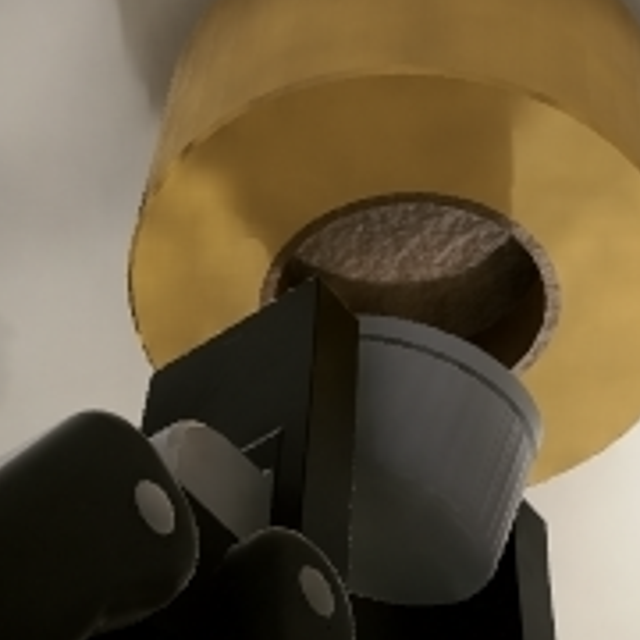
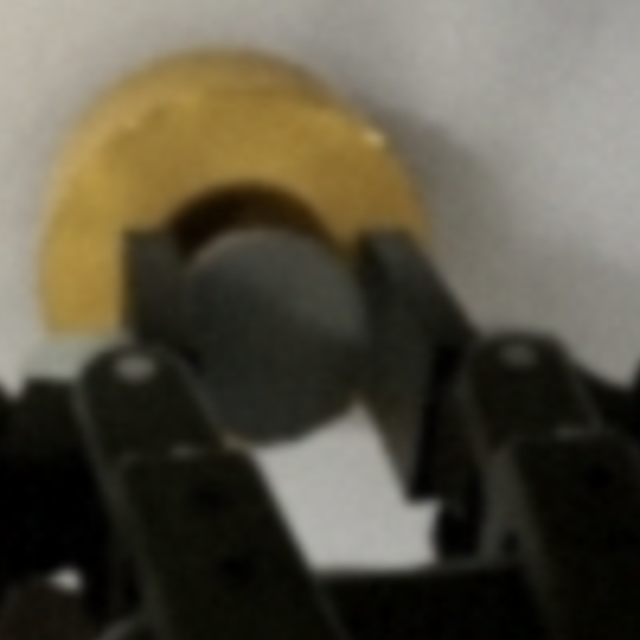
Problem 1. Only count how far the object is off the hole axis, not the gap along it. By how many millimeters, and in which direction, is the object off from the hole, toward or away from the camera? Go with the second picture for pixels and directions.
1.0 mm away from the camera
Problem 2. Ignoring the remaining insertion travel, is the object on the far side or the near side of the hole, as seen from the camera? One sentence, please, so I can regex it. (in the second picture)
It is on the far side.
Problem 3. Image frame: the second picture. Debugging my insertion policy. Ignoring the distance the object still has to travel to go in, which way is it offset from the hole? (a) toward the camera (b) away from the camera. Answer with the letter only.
b
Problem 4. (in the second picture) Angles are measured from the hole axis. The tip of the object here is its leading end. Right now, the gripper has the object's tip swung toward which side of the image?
Left
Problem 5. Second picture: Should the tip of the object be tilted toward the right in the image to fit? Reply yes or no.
yes
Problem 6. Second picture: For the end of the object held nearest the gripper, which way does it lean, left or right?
right
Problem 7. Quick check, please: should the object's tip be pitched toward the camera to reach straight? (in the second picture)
Yes
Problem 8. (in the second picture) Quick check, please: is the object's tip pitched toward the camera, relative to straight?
No
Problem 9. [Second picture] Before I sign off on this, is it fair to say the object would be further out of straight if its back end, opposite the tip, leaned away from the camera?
No
